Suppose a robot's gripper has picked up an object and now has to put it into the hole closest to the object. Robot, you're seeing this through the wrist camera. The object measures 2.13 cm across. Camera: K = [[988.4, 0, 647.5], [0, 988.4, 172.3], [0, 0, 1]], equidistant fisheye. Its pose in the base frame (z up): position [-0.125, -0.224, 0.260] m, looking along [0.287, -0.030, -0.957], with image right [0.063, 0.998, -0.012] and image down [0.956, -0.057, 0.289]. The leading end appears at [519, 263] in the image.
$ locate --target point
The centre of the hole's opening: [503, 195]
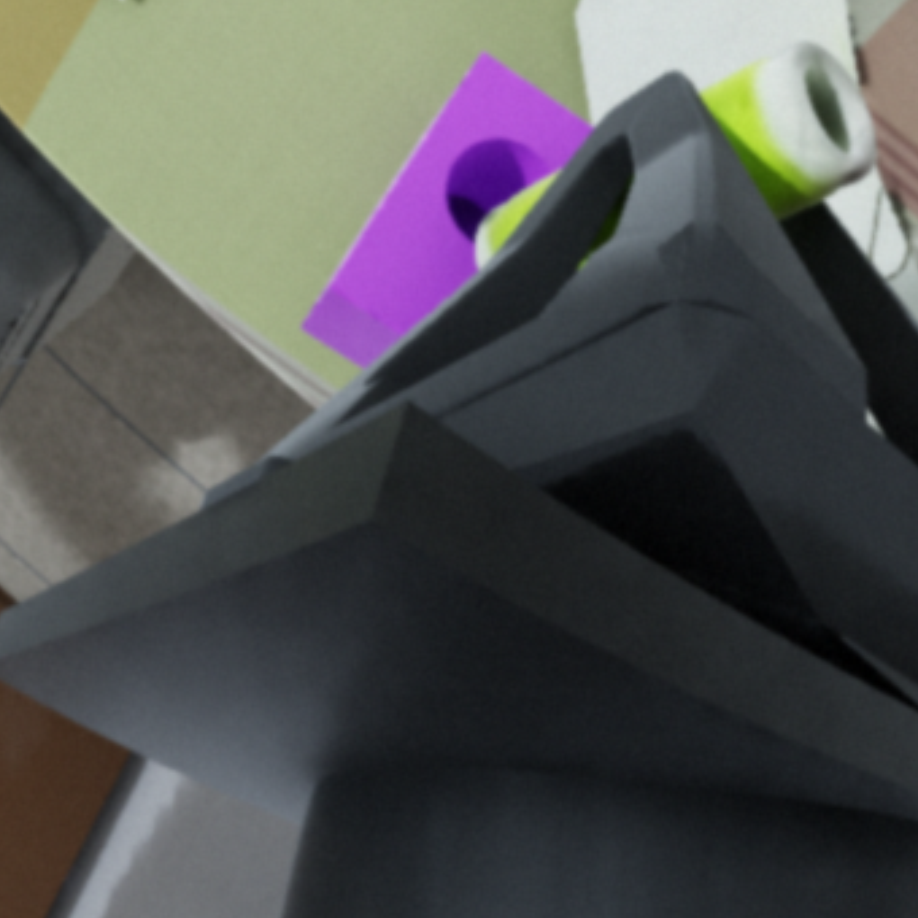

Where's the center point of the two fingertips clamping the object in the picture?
[705, 143]

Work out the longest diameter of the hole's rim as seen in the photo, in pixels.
120 px

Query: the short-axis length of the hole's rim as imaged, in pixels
109 px

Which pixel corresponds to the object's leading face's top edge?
[514, 209]

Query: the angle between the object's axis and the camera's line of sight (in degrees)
46°

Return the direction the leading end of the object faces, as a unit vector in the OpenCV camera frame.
[-0.73, 0.37, 0.58]

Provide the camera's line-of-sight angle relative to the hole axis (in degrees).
24°

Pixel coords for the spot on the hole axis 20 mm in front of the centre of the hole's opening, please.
[539, 163]

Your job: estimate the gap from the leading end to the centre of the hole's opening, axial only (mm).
11 mm

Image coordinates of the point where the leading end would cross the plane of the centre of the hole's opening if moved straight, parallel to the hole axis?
[501, 275]

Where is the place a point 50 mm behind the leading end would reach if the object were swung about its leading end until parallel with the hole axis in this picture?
[644, 182]

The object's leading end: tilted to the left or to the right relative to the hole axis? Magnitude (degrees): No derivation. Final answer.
Left, 22°

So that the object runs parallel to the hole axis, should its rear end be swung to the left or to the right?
Left

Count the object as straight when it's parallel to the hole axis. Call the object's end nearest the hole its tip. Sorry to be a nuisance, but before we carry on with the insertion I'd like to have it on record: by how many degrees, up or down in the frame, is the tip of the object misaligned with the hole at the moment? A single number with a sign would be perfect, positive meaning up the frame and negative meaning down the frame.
-10°

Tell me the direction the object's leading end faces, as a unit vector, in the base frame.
[0.48, -0.76, -0.44]

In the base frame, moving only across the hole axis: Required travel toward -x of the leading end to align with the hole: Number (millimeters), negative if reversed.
12

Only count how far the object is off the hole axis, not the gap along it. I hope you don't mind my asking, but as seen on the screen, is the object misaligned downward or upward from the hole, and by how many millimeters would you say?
Downward, 15 mm

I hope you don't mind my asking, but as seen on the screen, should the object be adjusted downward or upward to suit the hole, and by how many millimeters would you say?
Upward, 15 mm

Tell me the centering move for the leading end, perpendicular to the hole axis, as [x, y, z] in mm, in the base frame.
[-12.4, 0.5, -8.7]

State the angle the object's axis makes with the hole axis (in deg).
24°
